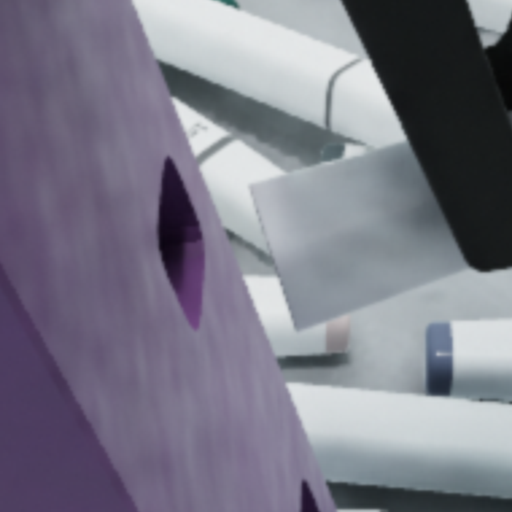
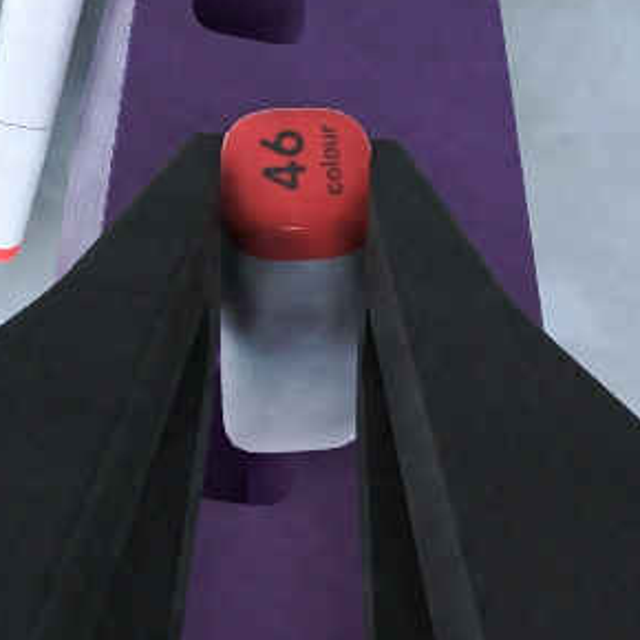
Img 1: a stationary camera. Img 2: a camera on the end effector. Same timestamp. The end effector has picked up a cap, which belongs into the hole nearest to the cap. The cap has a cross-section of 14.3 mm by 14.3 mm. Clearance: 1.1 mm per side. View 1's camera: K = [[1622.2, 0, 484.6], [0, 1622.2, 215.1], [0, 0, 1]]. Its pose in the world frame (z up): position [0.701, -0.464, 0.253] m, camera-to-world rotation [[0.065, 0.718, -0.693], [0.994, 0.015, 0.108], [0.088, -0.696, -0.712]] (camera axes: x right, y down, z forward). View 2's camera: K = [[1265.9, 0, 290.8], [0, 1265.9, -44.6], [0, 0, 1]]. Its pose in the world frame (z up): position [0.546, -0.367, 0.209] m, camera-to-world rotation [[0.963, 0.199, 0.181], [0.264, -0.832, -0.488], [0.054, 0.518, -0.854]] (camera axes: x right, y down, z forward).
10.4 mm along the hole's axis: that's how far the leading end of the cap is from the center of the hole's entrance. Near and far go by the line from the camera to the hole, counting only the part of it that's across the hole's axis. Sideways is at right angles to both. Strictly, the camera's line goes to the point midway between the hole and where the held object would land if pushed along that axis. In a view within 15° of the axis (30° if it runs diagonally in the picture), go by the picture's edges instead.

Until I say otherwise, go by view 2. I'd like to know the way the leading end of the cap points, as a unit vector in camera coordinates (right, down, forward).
[-0.02, 0.73, 0.68]
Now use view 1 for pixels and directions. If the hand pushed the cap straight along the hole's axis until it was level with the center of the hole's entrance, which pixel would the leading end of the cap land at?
(180, 273)
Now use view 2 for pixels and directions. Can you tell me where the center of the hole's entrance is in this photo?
(225, 424)
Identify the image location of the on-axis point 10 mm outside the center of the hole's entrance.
(248, 383)
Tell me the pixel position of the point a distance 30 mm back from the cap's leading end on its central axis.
(295, 213)
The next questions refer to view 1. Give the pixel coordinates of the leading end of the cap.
(271, 259)
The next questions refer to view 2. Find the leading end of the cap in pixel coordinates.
(290, 385)
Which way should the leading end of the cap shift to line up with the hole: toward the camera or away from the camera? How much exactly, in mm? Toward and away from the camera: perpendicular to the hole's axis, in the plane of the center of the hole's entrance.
Toward, 2 mm
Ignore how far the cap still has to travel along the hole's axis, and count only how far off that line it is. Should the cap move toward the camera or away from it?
toward
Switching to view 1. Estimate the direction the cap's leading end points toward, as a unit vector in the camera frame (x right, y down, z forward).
[-0.94, 0.31, -0.14]
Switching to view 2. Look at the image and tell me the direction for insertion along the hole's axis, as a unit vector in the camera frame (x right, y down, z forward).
[-0.27, 0.68, 0.68]
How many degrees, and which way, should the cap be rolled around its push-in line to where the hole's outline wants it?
5° clockwise.
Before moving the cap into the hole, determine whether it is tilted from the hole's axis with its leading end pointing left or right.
Right
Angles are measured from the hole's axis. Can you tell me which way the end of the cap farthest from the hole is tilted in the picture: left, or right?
Left
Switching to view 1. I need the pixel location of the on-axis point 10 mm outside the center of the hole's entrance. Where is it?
(268, 229)
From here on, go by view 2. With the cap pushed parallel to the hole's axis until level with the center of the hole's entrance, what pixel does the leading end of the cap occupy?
(265, 428)
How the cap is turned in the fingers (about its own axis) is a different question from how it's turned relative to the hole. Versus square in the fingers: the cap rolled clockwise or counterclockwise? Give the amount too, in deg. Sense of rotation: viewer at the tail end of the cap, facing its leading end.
Counterclockwise, 6°
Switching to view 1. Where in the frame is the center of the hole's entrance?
(182, 243)
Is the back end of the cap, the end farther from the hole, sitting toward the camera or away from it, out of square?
Away from it
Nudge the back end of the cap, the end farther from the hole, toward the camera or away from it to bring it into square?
Toward the camera
